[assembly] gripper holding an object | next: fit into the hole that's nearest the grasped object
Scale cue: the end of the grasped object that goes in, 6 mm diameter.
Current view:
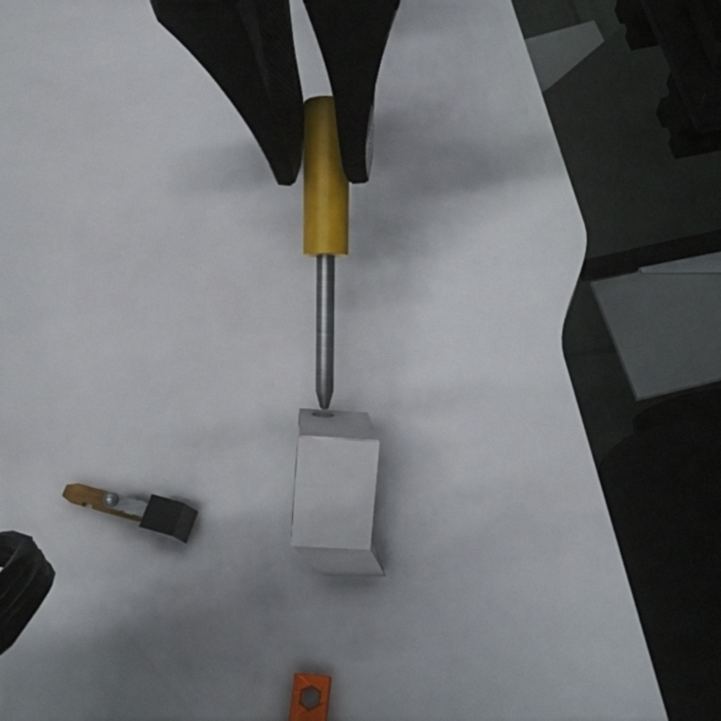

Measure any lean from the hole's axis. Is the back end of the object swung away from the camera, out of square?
Yes

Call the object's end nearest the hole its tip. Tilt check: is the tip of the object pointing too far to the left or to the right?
right

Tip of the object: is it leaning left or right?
Right.

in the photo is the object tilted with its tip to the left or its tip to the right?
right
